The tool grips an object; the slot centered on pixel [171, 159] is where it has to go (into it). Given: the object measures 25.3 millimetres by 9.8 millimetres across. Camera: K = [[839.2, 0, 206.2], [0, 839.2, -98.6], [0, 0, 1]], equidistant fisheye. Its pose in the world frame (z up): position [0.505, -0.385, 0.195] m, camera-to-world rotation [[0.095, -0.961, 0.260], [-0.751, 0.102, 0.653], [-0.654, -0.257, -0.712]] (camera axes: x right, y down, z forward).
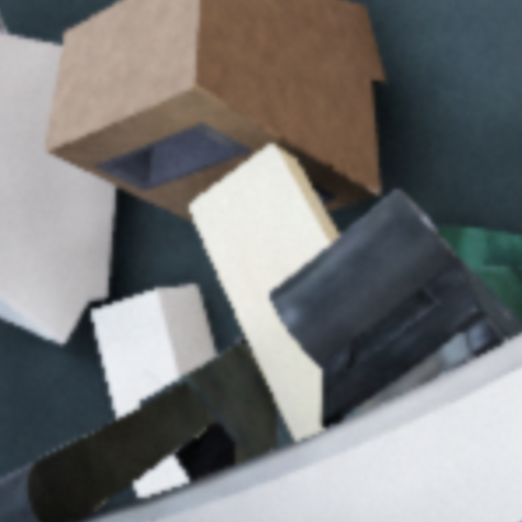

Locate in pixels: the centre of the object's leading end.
x=240, y=180

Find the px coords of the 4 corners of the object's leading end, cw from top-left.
x=187, y=204, x=273, y=141, x=294, y=155, x=210, y=216

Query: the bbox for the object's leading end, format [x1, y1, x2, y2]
[187, 141, 294, 216]

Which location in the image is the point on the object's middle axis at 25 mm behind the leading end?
x=284, y=266

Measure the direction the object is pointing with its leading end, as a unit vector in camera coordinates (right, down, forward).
[-0.34, -0.54, 0.77]

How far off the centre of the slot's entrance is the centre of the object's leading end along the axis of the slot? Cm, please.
0.78 cm

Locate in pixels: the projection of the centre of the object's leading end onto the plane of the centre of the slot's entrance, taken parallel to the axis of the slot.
x=241, y=150

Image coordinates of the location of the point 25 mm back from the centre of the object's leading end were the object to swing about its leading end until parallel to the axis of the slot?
x=238, y=281

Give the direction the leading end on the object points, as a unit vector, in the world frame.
[0.69, 0.70, -0.18]

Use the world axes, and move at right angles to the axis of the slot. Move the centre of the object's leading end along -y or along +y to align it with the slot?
+y

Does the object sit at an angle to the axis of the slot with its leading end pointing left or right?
Left

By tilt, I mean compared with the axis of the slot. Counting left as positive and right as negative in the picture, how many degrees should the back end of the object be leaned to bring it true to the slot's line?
22°

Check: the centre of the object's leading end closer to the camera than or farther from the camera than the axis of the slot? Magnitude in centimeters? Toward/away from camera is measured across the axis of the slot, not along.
Closer, 0.65 cm

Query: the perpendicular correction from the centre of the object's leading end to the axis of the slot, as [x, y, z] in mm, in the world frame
[-4.0, 16.1, 6.4]

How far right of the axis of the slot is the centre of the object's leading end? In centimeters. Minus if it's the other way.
1.65

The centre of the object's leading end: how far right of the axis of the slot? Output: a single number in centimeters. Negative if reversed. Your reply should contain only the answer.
1.65

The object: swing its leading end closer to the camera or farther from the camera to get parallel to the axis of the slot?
Closer

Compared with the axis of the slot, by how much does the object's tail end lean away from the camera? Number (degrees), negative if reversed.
-11

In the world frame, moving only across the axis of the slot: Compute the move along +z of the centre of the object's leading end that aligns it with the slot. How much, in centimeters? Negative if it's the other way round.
0.64

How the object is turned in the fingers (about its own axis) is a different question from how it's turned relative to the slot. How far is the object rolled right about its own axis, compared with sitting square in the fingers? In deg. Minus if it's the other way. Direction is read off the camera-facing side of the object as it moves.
0

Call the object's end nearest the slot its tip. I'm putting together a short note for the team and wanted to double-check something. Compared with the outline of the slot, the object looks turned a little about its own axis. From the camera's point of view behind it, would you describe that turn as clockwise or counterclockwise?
Clockwise

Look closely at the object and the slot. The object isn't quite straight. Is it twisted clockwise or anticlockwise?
clockwise

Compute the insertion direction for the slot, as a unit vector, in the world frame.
[0.87, 0.36, -0.35]
